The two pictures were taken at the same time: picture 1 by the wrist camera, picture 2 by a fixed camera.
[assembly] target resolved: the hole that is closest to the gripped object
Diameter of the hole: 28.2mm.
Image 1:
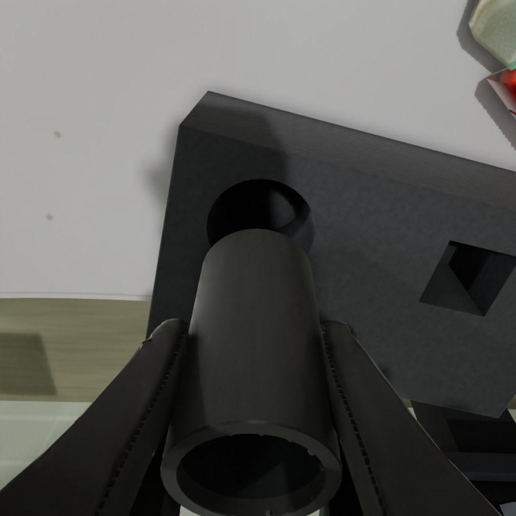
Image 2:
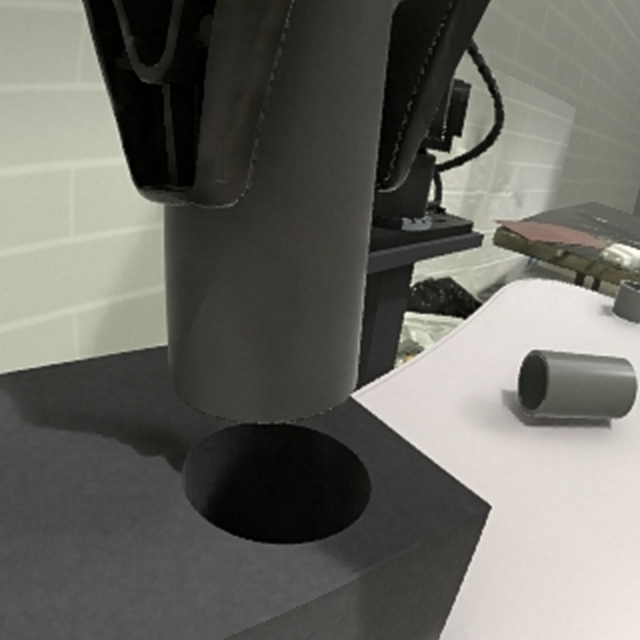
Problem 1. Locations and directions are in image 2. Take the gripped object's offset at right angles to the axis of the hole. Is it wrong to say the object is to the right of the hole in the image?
Yes

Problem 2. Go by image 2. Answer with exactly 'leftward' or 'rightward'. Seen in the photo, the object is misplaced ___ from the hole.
leftward

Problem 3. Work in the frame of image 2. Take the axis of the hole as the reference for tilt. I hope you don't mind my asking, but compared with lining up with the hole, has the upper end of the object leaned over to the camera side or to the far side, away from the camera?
Far side

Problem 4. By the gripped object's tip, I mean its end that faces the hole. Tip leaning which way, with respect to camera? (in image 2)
Toward the camera.

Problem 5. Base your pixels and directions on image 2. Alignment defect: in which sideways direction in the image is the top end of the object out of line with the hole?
Left

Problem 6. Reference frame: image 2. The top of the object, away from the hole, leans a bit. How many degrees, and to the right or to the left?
4° to the left

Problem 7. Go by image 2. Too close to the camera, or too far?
Too far.

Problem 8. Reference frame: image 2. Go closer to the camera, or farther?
Closer.
